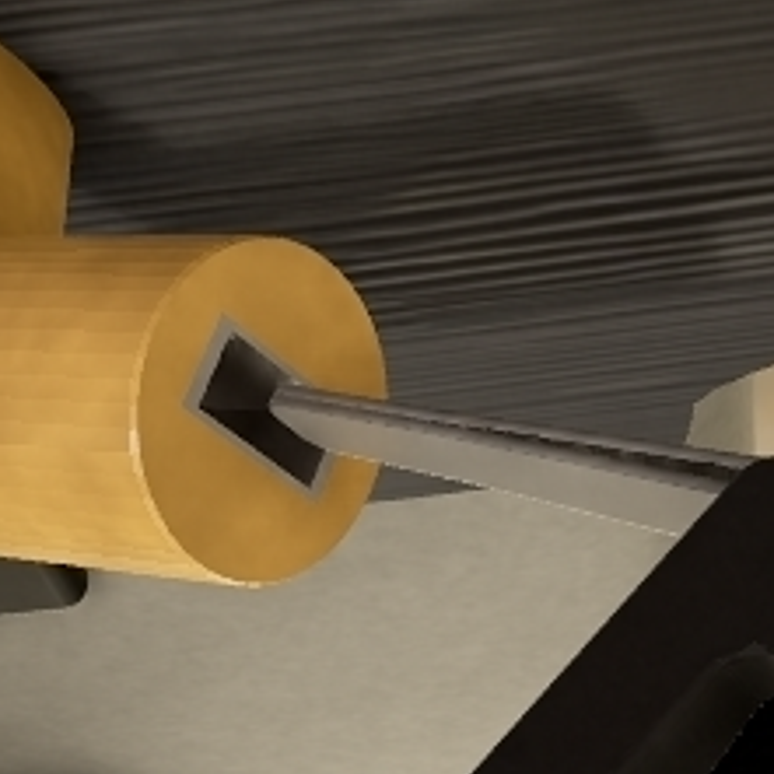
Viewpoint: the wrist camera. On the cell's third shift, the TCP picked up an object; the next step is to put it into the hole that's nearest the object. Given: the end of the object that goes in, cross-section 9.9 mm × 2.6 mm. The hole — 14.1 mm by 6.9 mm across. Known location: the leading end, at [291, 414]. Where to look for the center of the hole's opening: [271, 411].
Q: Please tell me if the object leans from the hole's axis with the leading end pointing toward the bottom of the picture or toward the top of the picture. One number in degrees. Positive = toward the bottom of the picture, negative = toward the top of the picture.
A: -6
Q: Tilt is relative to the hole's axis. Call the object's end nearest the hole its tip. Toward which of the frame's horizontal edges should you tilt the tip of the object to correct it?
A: Toward the bottom edge
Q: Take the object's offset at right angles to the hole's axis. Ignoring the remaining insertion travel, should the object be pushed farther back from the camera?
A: No.
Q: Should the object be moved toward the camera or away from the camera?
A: toward the camera
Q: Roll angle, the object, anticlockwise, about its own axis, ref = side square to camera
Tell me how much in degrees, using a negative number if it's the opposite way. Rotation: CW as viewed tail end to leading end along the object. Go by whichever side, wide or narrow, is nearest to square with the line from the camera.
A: -22
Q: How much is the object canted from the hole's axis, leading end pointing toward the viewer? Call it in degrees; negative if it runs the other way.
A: -3
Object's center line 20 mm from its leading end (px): [475, 451]
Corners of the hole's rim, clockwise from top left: [231, 329], [339, 415], [309, 488], [197, 407]
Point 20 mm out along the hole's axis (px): [467, 422]
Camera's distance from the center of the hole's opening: 15.8 cm
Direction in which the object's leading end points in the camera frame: [-0.82, -0.14, 0.56]
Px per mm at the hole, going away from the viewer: 9.0
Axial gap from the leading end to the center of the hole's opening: 0.6 mm
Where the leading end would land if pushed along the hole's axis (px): [285, 414]
